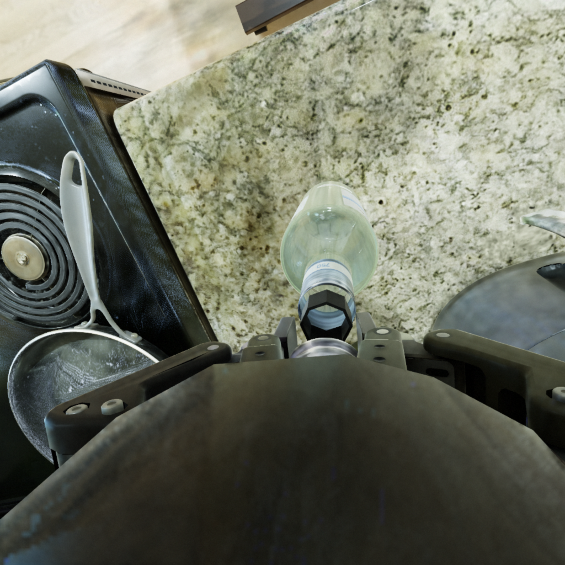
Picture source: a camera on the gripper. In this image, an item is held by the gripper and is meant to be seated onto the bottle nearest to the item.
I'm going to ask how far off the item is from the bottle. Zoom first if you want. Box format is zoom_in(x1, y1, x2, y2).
zoom_in(220, 250, 400, 430)
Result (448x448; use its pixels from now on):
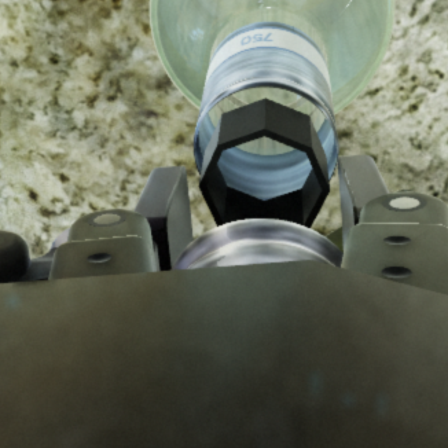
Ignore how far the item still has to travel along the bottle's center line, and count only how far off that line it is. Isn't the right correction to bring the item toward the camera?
Yes
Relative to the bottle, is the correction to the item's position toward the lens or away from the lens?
Toward the lens
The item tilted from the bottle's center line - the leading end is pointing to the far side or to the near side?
near side
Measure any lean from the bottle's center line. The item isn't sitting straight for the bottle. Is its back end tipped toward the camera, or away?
Away
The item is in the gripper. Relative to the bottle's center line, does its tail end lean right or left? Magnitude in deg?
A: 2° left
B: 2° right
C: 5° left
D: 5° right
B
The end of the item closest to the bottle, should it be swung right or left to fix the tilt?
It should be swung right.
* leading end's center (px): (262, 291)
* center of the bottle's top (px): (263, 188)
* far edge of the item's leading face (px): (259, 360)
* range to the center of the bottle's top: 16.7 cm
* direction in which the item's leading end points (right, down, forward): [0.09, -0.48, 0.87]
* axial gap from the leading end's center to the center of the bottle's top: 30 mm
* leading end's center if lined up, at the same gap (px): (260, 280)
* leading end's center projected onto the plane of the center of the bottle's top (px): (265, 197)
